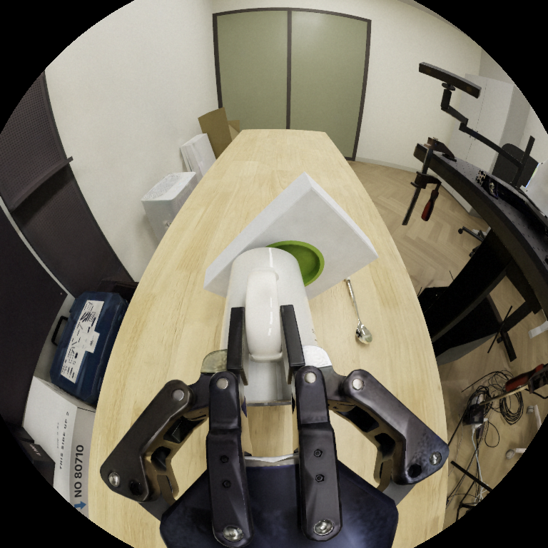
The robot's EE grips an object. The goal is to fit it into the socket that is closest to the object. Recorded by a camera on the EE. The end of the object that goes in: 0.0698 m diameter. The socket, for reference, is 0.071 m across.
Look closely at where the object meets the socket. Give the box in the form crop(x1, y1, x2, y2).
crop(150, 160, 380, 390)
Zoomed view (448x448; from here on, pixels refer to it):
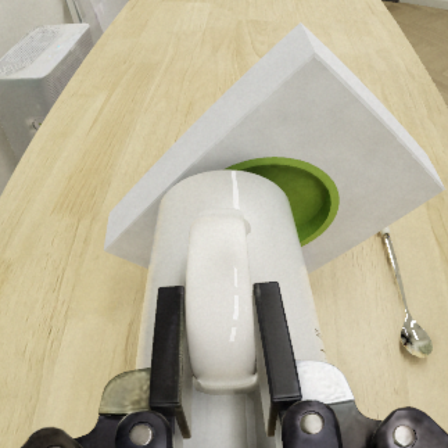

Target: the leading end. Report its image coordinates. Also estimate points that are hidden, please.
(224, 213)

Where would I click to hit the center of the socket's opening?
(265, 213)

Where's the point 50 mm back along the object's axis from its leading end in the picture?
(228, 300)

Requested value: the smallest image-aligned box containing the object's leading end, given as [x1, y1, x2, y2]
[159, 167, 289, 249]

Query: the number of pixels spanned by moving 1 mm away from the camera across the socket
1.2

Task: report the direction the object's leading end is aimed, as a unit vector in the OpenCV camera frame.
[-0.06, -0.80, 0.60]

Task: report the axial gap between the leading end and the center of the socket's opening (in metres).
0.0022 m

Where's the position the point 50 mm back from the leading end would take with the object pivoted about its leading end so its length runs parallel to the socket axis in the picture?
(230, 298)

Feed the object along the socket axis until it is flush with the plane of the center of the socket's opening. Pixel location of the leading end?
(224, 210)

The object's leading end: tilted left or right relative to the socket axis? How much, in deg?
Right, 1°

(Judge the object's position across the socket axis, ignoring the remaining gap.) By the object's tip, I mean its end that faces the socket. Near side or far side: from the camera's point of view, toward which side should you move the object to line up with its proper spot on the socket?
Far side

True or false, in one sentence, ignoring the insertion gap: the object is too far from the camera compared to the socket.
False, it is not too far from the camera.

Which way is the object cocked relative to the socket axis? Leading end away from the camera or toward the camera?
Toward
